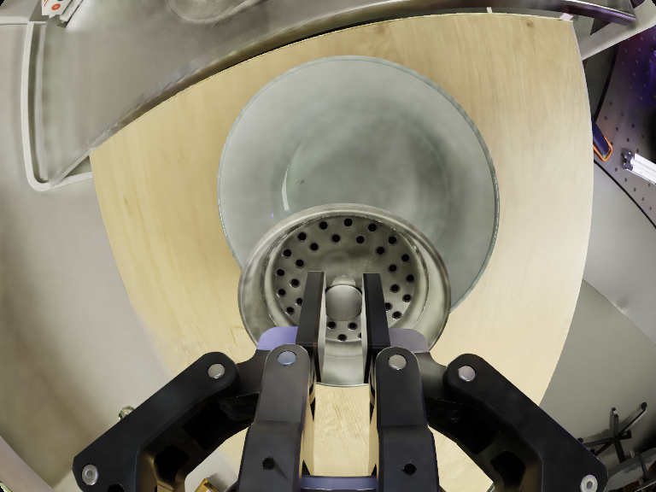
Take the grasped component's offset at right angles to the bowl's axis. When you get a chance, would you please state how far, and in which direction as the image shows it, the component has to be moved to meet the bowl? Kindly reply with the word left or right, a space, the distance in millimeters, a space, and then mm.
left 16.3 mm

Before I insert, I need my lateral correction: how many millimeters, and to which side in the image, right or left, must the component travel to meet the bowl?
16.3 mm, left

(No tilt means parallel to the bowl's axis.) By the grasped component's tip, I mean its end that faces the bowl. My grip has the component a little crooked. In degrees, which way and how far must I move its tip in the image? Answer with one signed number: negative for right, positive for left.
-16°

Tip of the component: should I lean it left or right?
Right.

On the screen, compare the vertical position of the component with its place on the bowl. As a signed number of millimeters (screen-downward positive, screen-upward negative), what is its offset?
+20.3 mm

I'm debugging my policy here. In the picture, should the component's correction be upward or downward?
Upward
